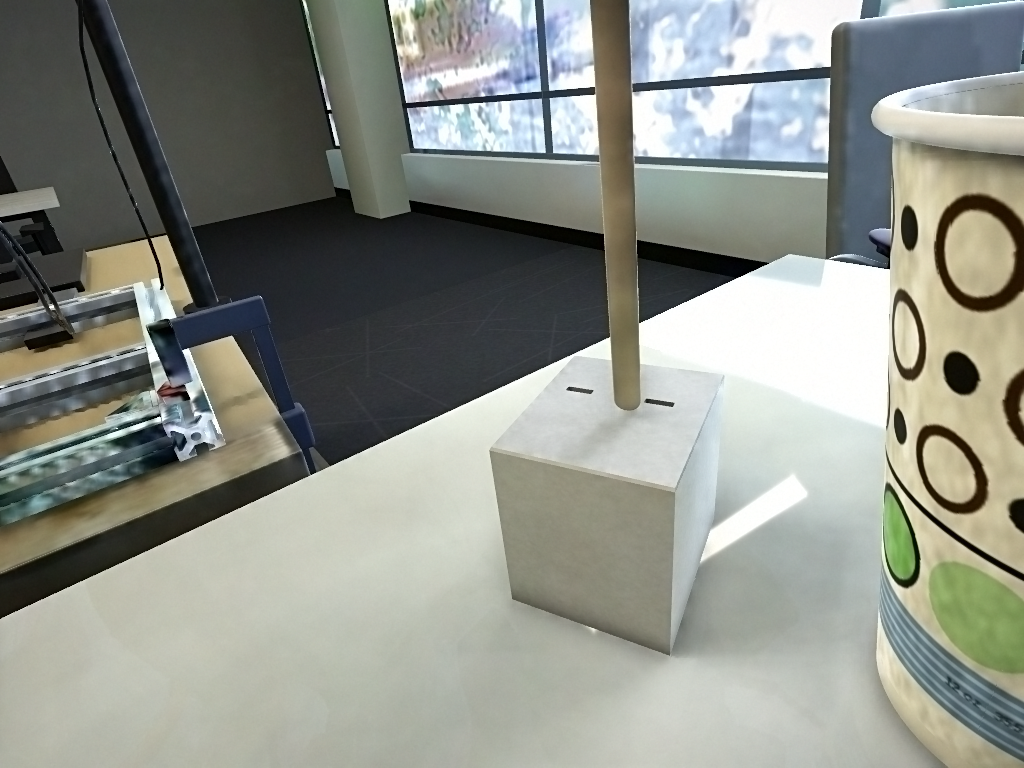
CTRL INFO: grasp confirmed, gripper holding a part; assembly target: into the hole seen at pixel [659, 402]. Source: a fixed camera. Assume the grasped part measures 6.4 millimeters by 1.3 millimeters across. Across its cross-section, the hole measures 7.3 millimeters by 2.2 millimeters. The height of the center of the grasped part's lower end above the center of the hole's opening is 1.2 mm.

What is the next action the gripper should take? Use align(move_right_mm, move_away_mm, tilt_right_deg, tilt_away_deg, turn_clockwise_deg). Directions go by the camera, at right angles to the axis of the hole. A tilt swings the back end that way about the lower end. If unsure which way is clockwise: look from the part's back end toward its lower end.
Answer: align(7.5, 5.3, 1, 5, 10)
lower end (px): x=627, y=409
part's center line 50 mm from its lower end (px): x=618, y=202
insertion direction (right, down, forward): [0.11, 0.88, 0.47]
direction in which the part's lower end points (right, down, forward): [0.14, 0.83, 0.54]
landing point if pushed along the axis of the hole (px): x=628, y=413
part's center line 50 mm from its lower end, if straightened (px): x=624, y=196
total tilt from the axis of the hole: 5°
